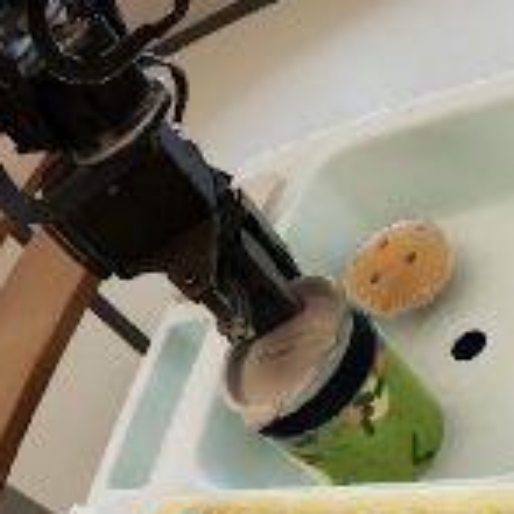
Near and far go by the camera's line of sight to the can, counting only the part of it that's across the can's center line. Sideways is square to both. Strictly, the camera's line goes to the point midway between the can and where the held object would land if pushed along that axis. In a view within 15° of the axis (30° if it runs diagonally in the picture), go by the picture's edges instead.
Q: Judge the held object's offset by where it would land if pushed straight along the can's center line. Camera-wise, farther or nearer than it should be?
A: Farther

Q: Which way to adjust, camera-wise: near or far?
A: Near.

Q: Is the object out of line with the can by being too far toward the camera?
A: No

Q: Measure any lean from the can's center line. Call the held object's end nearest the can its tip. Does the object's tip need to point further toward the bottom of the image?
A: Yes

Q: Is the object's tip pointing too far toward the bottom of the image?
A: No
